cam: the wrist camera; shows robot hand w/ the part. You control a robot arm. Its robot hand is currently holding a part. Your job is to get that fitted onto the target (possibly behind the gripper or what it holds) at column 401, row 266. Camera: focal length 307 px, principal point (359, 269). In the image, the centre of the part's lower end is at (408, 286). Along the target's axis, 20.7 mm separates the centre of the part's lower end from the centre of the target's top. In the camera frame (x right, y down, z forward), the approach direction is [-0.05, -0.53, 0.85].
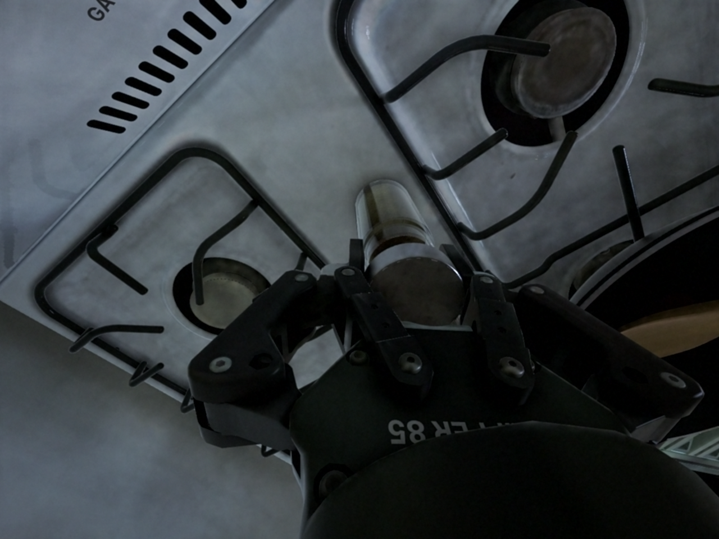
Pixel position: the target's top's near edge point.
(391, 234)
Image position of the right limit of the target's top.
(437, 254)
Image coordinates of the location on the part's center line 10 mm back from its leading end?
(412, 297)
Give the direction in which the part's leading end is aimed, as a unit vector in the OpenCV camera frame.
[-0.03, -0.47, 0.88]
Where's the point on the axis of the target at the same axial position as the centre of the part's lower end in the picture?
(408, 288)
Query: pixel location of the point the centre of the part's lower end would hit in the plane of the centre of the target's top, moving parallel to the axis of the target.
(401, 263)
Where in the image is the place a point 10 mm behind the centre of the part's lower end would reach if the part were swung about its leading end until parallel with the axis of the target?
(412, 299)
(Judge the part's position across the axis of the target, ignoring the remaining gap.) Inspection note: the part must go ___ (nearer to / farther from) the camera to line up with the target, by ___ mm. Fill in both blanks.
Farther from, 1.7 mm
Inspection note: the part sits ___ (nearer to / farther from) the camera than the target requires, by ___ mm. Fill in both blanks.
Nearer to, 1.7 mm
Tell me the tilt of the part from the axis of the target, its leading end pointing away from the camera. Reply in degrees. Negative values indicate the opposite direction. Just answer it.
4.1
